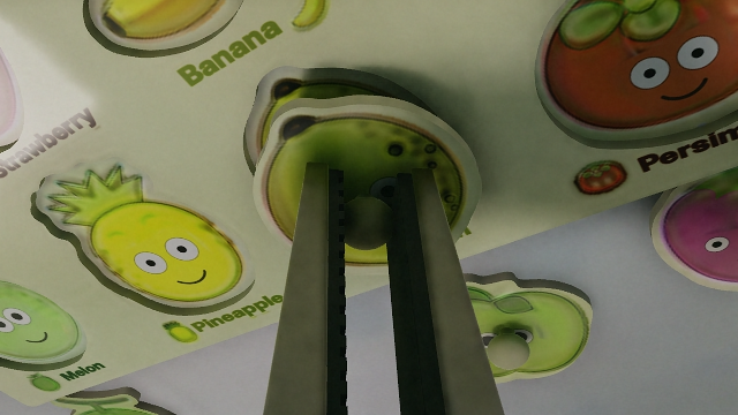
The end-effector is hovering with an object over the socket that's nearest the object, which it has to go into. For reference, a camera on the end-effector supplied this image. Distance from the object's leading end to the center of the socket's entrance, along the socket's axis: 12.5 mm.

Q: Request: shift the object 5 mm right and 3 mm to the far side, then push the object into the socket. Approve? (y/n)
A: No. That move goes the wrong way. Swing the object's rear end 6° left, pivoting on its leading end. Shift the object 5 mm left and 3 mm to the far side. Then push it straight in.

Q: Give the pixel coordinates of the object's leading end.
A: (365, 190)

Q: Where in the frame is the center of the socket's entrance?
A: (348, 160)

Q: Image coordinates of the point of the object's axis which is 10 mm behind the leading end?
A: (366, 221)

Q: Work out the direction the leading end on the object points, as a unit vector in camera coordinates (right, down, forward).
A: [-0.03, -0.69, 0.73]

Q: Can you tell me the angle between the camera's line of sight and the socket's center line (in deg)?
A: 41

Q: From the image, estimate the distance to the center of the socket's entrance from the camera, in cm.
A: 15.8 cm

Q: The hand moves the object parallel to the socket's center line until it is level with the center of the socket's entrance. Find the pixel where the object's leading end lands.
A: (370, 155)
